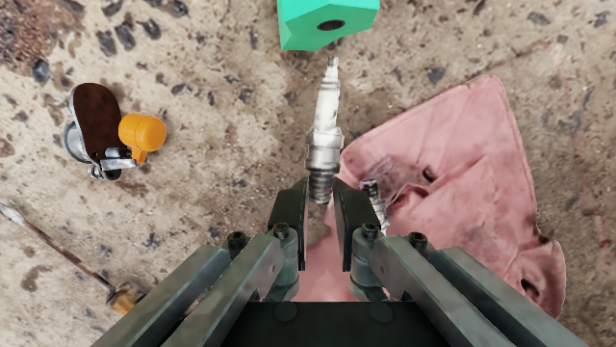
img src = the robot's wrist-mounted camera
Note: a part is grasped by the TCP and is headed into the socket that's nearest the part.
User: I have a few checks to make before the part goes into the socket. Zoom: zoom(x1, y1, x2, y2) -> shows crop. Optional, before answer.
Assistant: zoom(170, 0, 390, 220)
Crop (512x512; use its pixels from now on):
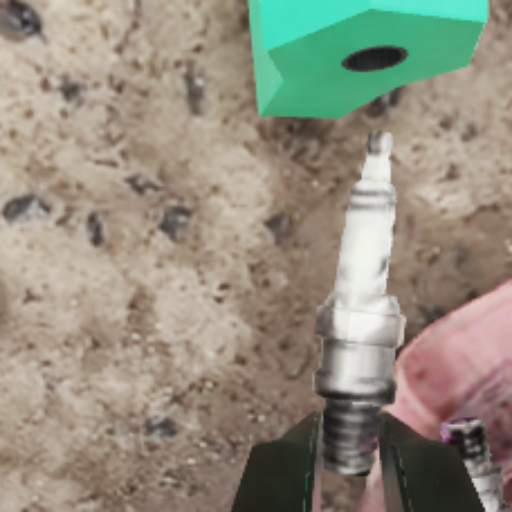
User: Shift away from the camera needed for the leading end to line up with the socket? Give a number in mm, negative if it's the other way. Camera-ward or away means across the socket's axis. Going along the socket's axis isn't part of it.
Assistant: 9.2
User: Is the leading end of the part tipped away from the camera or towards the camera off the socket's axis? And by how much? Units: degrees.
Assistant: 5° away
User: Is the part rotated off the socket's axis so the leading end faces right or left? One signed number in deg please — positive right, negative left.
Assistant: 10
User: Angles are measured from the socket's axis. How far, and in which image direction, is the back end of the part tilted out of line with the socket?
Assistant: 10° to the left
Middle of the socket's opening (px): (374, 59)
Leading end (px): (380, 134)
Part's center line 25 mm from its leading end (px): (365, 250)
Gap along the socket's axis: 17.9 mm
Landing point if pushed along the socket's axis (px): (376, 43)
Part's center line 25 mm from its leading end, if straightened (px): (385, 251)
